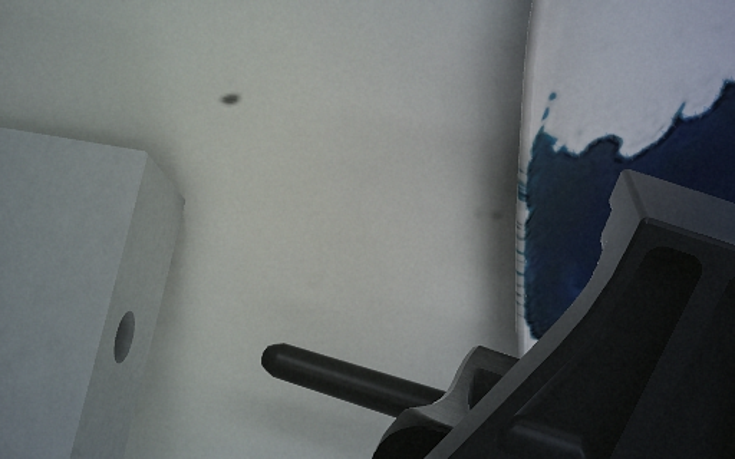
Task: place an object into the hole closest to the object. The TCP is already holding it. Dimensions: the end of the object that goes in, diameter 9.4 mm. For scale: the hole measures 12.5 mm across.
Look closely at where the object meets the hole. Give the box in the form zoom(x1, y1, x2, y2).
zoom(20, 69, 410, 459)
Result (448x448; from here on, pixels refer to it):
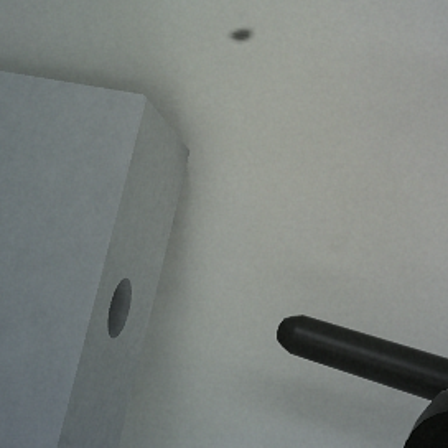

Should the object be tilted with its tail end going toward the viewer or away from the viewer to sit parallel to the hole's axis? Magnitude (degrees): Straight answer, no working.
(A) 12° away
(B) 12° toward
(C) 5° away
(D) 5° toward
D

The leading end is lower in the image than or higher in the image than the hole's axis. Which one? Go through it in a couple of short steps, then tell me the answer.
Leading end at (277, 328), hole at (120, 308)
Gap along the axis ≈ 33.0 mm
Pushed straight in, it lands at (121, 300)
Its miss has a component of 7.9 px toward the top of the picture
Scale that way ≈ 4.94 px/mm
Offset = 7.9 / 4.94 = 1.6 mm
Final answer: higher

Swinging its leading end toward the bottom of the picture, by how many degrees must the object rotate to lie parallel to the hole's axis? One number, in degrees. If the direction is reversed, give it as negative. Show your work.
Leading end at (277, 328)
20 mm back along its center line: (371, 357)
If it were straight, that would be at (374, 345)
The difference has a component of 12.7 px toward the bottom of the picture
At about 5.0 px/mm, that's 12.7 / 5.0 = 2.5 mm
Its tail end leans asin(2.5 / 20) = 7° that way, so its leading end points toward the top of the picture
Final answer: +7

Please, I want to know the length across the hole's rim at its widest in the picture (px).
62 px

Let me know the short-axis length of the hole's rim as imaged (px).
20 px

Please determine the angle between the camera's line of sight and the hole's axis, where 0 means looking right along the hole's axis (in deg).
72°

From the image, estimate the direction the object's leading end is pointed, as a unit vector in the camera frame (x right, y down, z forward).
[-0.95, -0.30, 0.00]

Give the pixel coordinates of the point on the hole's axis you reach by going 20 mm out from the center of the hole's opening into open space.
(214, 325)
